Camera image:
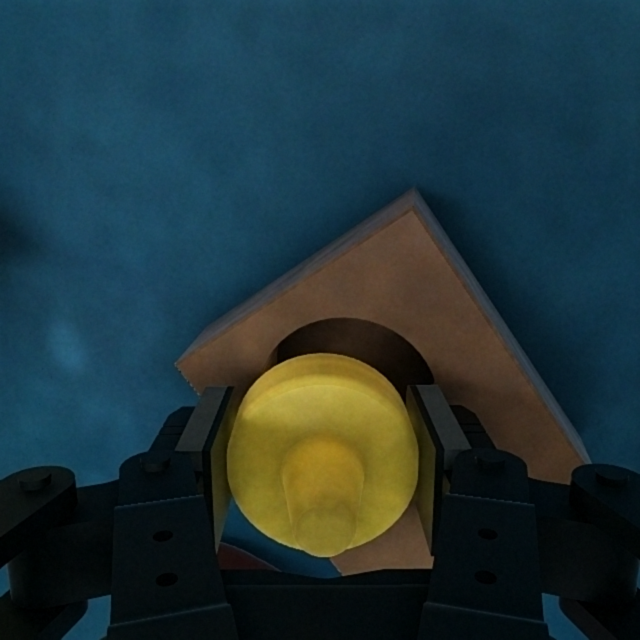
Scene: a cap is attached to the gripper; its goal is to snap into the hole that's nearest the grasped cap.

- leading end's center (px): (322, 436)
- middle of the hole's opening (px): (346, 402)
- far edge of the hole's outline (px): (327, 477)
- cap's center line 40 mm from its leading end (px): (324, 532)
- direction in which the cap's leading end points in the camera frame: [0.00, -0.25, 0.97]
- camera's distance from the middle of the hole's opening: 16.7 cm
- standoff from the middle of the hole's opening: 12.1 mm
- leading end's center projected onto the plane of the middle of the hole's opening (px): (329, 412)

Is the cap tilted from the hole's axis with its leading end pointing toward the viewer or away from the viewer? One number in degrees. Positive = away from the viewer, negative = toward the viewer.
7.1

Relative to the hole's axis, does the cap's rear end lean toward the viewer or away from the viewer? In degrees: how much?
toward, 7.1°

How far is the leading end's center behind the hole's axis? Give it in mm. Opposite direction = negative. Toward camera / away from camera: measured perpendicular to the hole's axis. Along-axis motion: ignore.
3.9

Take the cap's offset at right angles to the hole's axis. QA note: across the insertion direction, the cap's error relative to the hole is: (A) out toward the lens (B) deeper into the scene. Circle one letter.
B

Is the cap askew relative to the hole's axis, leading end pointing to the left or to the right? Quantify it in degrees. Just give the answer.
left, 7.0°
